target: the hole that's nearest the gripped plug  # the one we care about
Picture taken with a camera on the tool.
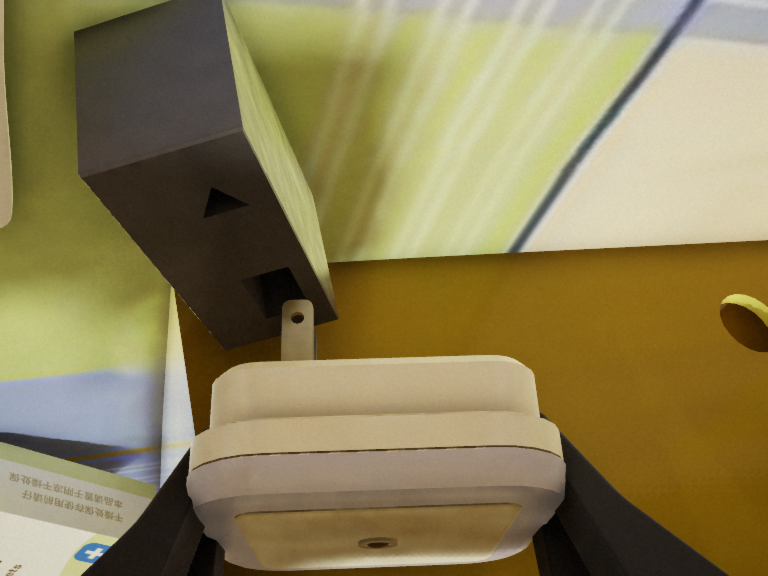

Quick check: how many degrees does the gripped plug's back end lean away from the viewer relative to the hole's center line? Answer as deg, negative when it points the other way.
2

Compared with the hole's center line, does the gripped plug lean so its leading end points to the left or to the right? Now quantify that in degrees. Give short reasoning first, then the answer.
Leading end at [300, 314]
30 mm back along its center line: [298, 449]
If it were straight, that would be at [324, 444]
The difference has a component of 25.9 px to the left
At about 5.09 px/mm, that's 25.9 / 5.09 = 5.1 mm
Its back end leans asin(5.1 / 30) = 10° that way, so its leading end points to the right
So: Right, 10 deg

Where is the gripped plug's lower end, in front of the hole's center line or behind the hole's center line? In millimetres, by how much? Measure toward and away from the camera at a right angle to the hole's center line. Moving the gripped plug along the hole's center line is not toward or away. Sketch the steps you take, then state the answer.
Leading end at [300, 314], hole at [276, 293]
Gap along the axis ≈ 4.2 mm
Pushed straight in, it lands at [296, 298]
Its miss has a component of 8.1 px away from the viewer
Scale that way ≈ 2.39 px/mm
Offset = 8.1 / 2.39 = 3.4 mm
So: Behind, 3.4 mm

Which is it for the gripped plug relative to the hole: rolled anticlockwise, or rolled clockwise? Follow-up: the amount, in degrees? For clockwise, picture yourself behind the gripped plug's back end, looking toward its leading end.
Clockwise, 11 deg
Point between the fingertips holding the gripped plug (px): [374, 441]
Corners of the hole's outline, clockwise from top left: [240, 280], [288, 266], [310, 306], [266, 318]
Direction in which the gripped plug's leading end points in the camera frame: [-0.04, -0.88, 0.48]
